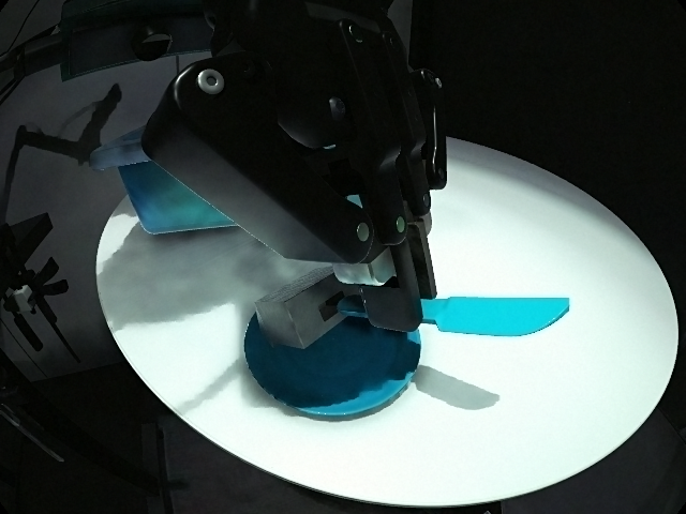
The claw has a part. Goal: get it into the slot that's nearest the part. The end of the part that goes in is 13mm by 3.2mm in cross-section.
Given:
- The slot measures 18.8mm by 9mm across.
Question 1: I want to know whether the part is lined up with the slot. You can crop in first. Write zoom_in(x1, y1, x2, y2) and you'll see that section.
zoom_in(270, 220, 380, 330)
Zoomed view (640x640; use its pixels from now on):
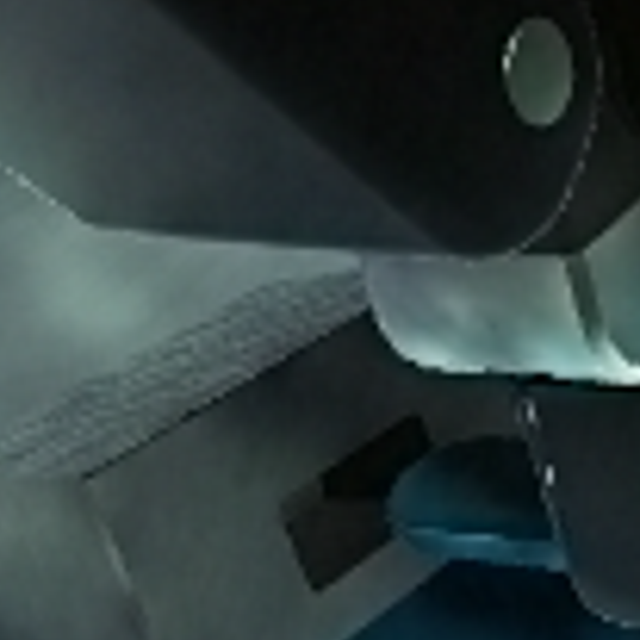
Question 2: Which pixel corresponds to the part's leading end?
(406, 487)
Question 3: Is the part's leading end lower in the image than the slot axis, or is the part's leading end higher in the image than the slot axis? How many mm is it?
higher, 1.1 mm
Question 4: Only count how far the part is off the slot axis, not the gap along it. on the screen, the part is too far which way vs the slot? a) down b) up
b
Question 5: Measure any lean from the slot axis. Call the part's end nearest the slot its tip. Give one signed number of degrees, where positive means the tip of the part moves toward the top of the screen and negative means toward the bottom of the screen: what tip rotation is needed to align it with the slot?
-4.5
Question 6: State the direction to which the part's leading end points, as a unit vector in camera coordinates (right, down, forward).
[-0.74, 0.04, 0.67]
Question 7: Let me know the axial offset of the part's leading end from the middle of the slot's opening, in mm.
2.9 mm
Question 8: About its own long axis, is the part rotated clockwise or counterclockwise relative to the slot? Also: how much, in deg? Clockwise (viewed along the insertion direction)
counterclockwise, 11.4°
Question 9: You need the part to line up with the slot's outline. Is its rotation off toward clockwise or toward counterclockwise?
It's off toward counterclockwise.
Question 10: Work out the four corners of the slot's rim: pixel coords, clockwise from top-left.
(275, 503), (418, 408), (451, 496), (313, 598)
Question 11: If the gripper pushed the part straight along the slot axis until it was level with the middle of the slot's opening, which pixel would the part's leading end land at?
(383, 488)
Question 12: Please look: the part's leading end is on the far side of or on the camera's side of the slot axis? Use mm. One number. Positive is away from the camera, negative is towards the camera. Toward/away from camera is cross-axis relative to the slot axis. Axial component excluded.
1.9
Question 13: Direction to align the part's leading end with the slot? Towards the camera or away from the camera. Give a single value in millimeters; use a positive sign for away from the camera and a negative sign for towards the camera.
-1.9
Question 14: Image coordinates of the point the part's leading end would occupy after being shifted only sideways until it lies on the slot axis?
(390, 500)
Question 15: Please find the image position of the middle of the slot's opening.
(367, 500)
